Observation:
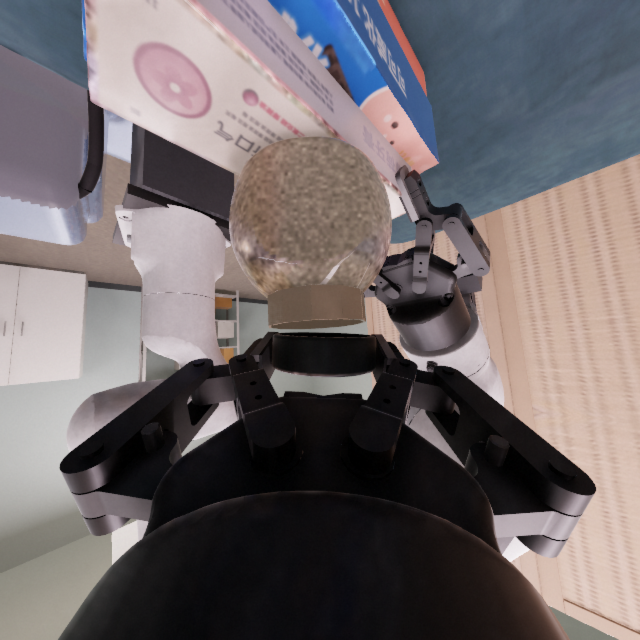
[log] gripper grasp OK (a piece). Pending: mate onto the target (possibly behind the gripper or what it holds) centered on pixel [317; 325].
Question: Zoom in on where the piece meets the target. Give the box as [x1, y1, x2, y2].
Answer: [250, 220, 460, 430]
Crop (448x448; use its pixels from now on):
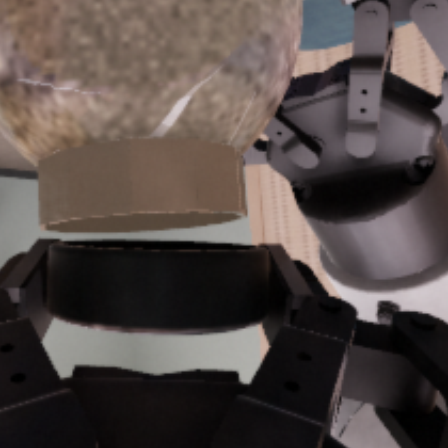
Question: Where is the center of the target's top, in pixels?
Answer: (143, 224)
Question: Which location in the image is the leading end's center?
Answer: (158, 244)
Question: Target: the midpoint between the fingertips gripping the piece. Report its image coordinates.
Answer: (158, 269)
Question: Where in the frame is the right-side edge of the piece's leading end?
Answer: (265, 246)
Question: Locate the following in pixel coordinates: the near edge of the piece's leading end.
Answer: (159, 250)
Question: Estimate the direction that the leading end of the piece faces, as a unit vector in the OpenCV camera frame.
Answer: [0.02, -1.00, 0.02]
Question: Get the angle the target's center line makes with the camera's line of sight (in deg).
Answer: 85
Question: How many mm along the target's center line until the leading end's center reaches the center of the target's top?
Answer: 5.3 mm
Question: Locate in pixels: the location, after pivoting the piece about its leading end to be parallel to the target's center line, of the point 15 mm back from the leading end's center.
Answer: (161, 293)
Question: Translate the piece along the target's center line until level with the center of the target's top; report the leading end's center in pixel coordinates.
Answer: (157, 226)
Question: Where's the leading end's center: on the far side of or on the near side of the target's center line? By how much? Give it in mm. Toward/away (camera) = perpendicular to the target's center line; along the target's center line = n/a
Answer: Unclear from this view: probably between 7.0 mm to the near side and 20.0 mm to the far side. I'd look again from closer, or from another side.
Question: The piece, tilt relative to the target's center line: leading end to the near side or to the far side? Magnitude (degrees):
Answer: 6° to the near side
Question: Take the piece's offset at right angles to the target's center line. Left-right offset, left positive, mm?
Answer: -4.1 mm
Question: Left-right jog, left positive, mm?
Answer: 4.1 mm
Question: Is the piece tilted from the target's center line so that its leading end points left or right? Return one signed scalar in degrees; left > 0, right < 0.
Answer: -4
